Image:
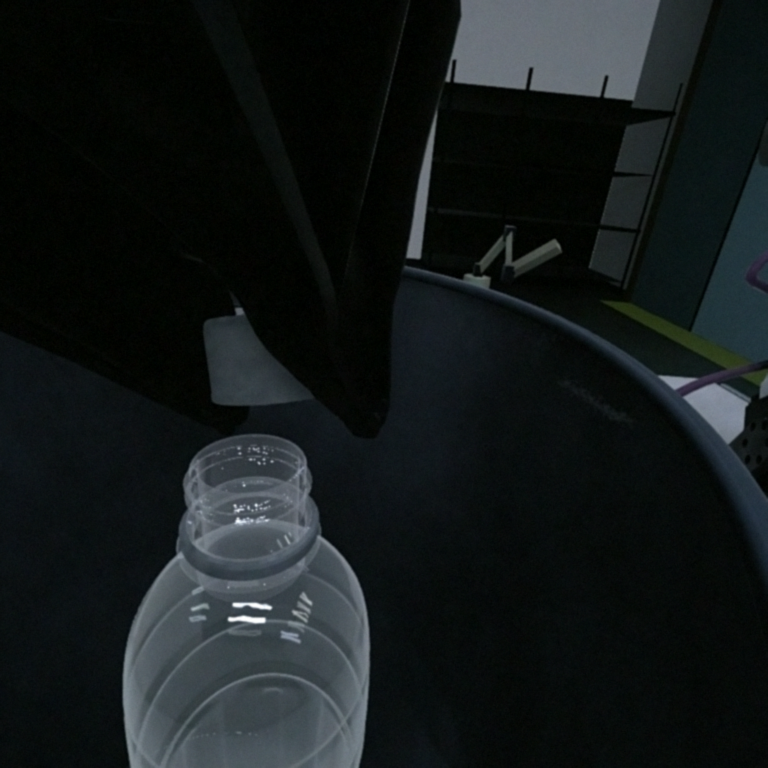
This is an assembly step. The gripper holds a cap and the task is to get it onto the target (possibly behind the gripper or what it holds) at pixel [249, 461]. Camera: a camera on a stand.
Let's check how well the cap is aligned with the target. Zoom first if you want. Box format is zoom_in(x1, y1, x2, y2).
zoom_in(120, 250, 470, 600)
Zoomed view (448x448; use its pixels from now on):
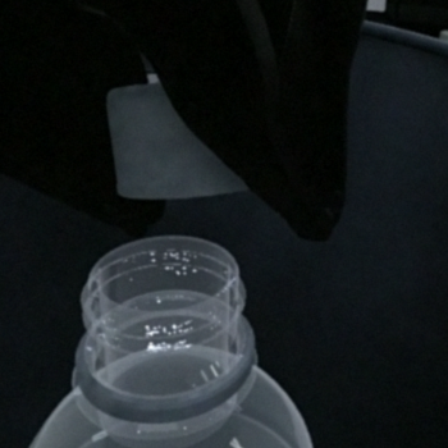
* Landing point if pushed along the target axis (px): (215, 261)

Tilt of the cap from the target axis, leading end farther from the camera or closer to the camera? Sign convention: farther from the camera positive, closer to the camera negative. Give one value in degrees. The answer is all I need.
-16.9
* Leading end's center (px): (215, 179)
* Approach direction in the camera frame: [-0.08, 0.91, 0.40]

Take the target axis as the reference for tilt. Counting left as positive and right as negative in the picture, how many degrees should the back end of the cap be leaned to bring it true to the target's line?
-6.2°

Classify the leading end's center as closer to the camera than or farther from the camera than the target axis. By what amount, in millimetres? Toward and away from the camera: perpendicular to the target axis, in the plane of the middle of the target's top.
Farther, 2.0 mm
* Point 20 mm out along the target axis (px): (161, 164)
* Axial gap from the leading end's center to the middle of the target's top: 16.3 mm
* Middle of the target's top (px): (166, 270)
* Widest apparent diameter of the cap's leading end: 191 px
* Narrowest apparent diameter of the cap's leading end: 27 px
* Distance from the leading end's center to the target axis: 8.7 mm
